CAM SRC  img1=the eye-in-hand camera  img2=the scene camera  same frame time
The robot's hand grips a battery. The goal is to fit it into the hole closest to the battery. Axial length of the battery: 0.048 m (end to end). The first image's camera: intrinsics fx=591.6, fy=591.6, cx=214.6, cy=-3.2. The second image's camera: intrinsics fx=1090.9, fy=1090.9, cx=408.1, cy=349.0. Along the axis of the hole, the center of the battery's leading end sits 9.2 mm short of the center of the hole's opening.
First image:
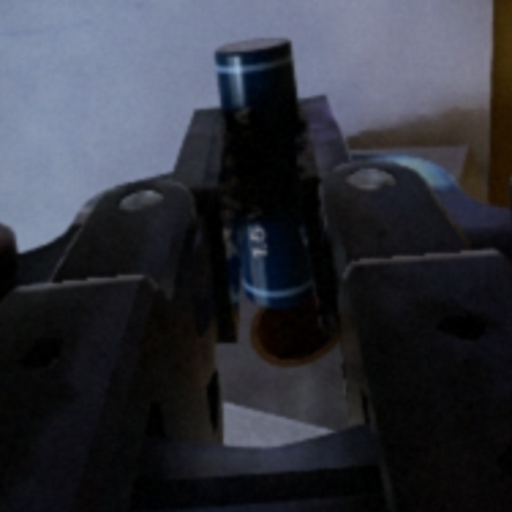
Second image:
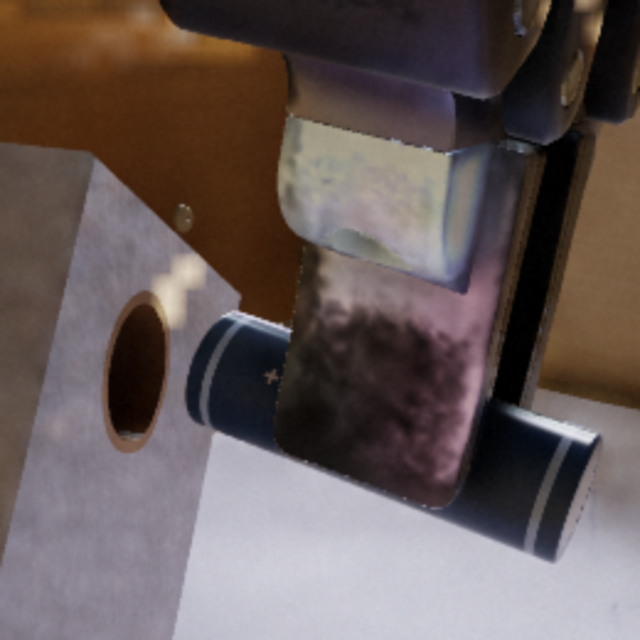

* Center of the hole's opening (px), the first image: (297, 321)
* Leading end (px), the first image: (281, 291)
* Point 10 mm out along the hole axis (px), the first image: (280, 279)
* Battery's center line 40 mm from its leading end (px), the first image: (254, 86)
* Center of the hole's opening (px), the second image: (138, 374)
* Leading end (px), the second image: (210, 365)
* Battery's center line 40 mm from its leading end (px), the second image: (512, 478)
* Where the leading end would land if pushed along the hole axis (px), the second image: (139, 355)
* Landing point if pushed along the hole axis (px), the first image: (297, 330)
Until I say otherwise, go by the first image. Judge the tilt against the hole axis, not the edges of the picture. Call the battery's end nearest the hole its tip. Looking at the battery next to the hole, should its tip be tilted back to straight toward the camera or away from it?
Its tip should be tilted back away from the camera.
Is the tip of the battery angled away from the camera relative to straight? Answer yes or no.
no
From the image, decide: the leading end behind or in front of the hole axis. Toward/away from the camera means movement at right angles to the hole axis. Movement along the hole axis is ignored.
In front
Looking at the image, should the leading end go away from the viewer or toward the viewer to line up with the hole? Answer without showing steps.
Away
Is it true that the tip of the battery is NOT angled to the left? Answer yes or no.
no
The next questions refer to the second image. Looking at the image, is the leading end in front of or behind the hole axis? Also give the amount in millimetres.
In front, 0.5 mm
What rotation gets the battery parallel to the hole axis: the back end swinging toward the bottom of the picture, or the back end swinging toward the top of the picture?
Up
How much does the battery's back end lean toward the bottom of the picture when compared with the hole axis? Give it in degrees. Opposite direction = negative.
11
